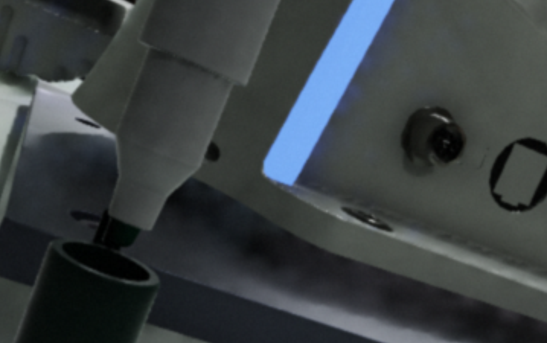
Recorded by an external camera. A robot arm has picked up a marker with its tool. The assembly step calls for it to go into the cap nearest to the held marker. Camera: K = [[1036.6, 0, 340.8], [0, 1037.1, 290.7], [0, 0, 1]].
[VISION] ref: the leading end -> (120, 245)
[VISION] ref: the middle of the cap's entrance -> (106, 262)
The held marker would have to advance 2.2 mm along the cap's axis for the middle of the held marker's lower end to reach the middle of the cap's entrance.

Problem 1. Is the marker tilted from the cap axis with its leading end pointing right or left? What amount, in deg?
Left, 1 deg

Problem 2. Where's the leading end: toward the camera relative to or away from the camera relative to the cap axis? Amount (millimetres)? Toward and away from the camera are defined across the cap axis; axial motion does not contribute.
Away, 4.0 mm

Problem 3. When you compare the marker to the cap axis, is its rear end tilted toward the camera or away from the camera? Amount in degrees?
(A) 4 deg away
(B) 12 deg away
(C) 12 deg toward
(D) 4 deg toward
A
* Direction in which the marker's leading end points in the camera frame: [-0.39, 0.91, 0.12]
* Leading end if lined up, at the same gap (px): (111, 248)
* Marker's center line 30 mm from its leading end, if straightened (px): (189, 63)
